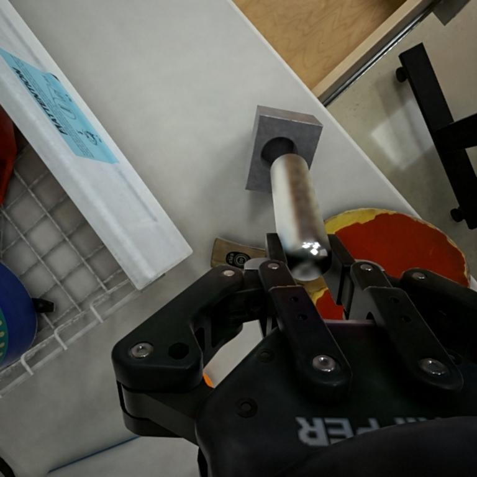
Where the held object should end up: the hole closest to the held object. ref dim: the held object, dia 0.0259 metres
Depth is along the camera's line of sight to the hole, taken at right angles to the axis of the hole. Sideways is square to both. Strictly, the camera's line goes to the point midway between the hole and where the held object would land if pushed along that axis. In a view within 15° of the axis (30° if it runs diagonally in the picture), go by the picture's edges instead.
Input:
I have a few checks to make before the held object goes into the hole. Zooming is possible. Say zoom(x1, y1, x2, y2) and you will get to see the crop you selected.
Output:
zoom(170, 130, 360, 320)
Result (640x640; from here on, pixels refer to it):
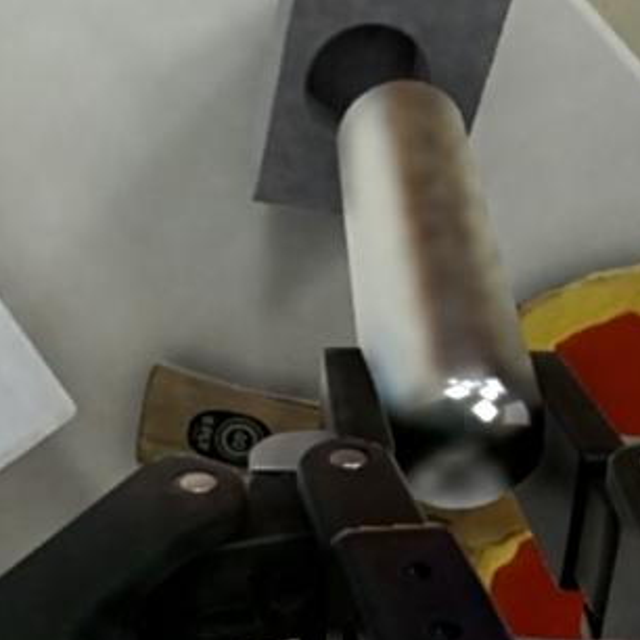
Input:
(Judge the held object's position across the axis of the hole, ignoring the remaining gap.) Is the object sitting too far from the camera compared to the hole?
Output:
Yes
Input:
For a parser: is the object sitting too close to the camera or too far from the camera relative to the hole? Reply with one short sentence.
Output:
It is too far from the camera.
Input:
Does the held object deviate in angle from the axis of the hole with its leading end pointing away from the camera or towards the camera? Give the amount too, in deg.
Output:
towards, 9 degrees
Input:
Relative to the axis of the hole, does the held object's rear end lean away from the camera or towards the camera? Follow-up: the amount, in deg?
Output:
away, 9 degrees
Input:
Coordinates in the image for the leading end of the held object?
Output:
(399, 134)
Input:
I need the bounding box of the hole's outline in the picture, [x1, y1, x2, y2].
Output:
[304, 23, 431, 148]
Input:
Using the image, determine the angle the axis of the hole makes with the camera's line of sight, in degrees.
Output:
19 degrees
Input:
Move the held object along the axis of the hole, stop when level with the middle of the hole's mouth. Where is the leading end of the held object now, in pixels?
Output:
(386, 101)
